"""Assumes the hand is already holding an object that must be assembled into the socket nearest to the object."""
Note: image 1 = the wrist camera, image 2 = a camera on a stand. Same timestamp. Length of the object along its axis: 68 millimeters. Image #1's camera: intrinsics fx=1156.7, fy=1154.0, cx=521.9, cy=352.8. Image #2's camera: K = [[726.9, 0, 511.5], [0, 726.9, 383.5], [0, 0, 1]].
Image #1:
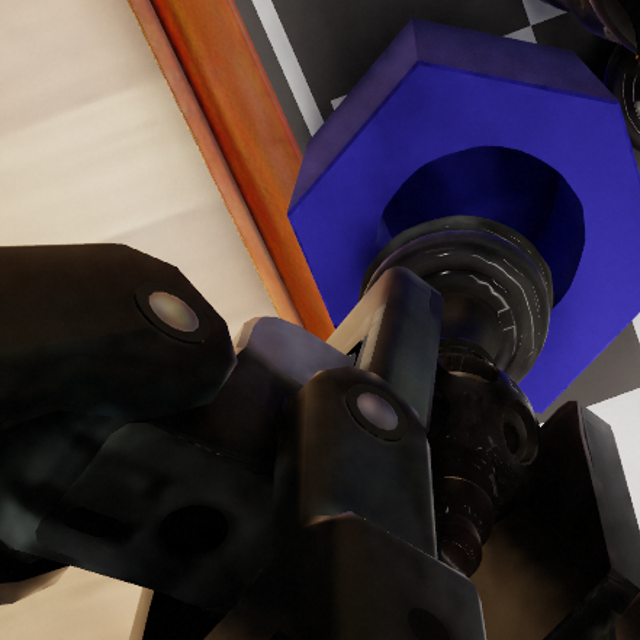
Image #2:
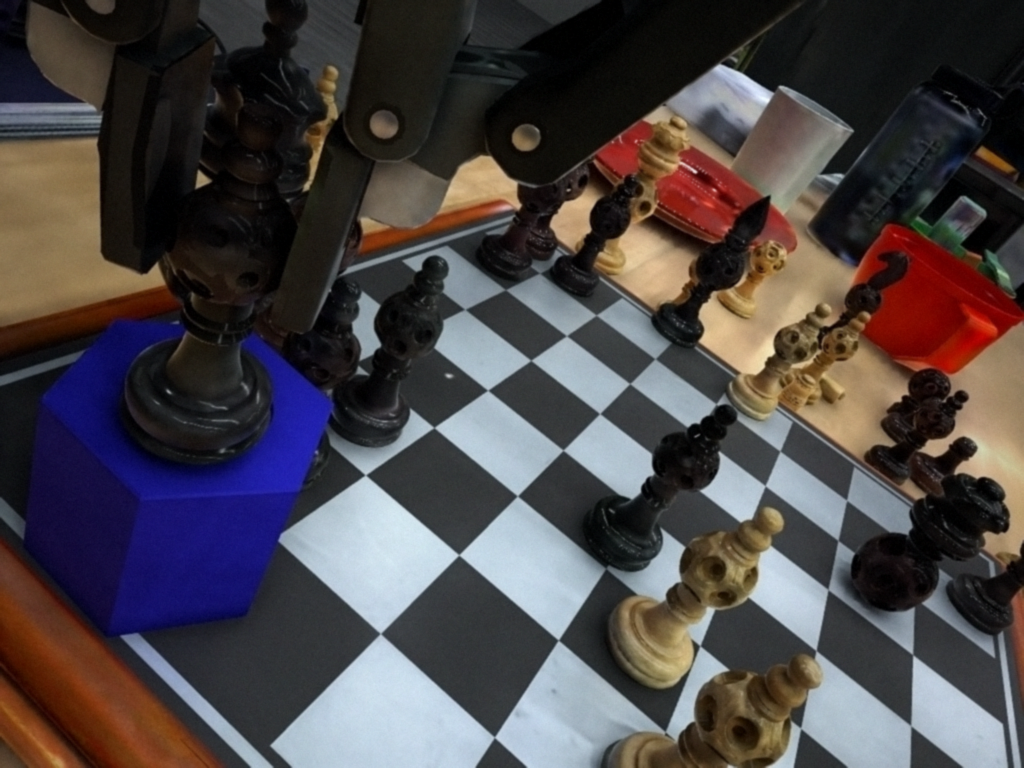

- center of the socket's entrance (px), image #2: (204, 400)
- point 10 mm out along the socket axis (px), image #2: (213, 366)
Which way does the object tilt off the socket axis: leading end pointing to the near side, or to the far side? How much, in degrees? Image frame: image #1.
0°
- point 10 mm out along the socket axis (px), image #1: (489, 271)
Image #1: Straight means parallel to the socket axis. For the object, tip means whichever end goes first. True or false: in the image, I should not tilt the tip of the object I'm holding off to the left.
False
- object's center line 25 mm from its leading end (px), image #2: (219, 321)
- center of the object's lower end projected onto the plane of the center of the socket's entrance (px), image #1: (457, 296)
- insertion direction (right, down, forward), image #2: [-0.43, 0.72, 0.54]
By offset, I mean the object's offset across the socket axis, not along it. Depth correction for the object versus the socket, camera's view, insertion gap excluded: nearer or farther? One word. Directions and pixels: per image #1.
nearer
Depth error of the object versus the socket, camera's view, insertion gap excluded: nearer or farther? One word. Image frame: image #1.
farther
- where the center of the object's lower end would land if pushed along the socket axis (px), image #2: (197, 427)
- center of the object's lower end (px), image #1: (458, 306)
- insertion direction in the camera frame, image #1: [-0.10, -0.39, 0.91]
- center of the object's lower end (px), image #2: (201, 411)
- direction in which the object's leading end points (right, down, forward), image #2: [-0.39, 0.70, 0.60]
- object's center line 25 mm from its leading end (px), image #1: (455, 376)
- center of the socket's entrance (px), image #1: (484, 250)
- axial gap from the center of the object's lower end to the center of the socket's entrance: 5 mm
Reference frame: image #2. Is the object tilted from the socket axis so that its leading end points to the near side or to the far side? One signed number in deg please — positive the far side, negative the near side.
+3
